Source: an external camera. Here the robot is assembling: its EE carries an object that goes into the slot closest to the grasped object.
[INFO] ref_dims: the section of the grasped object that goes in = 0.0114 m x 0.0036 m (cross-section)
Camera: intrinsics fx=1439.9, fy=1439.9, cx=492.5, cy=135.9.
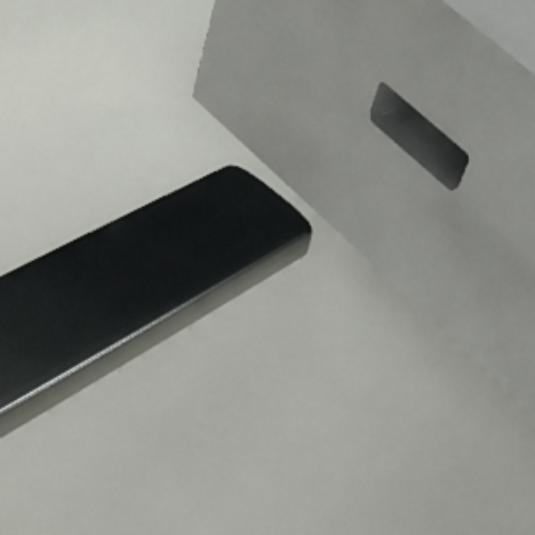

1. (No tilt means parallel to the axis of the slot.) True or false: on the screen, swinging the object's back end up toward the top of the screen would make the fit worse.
False
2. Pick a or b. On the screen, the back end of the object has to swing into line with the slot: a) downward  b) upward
b
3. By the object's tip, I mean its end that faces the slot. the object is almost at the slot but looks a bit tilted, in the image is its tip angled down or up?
its tip is angled up.
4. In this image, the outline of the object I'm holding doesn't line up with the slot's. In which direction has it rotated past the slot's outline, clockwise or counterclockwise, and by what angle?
Counterclockwise, 3°.
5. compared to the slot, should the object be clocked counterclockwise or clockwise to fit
clockwise
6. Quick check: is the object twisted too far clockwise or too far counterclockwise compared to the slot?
counterclockwise
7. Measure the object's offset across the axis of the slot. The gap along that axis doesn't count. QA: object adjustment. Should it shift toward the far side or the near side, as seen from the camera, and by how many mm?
Far side, 2.6 mm
